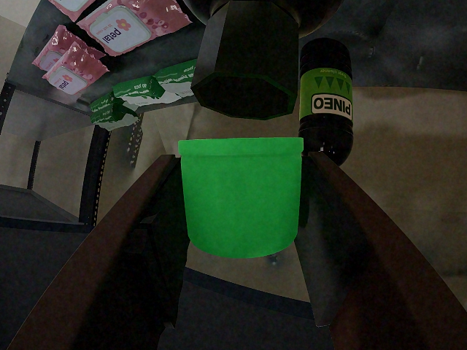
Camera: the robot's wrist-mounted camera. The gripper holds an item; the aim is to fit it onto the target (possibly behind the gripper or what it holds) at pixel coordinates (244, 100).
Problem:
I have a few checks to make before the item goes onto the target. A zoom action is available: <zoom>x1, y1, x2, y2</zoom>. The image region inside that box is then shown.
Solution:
<zoom>70, 0, 360, 290</zoom>
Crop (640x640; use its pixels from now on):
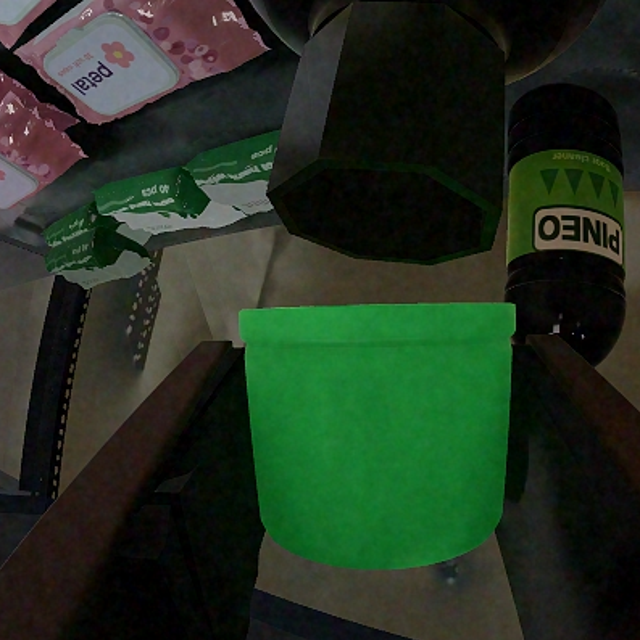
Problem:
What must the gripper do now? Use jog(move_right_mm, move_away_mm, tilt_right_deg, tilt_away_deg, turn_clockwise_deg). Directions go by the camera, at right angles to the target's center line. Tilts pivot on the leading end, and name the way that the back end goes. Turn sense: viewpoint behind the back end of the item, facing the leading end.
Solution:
jog(-0.4, -5.8, -9, -16, 0)
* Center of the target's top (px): (384, 222)
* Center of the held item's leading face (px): (377, 304)
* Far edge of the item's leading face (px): (371, 304)
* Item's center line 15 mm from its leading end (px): (380, 436)
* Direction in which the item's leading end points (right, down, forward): [-0.03, -0.99, -0.16]
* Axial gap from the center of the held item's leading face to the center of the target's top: 7 mm
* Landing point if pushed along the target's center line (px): (384, 243)
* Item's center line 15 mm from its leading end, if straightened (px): (359, 439)
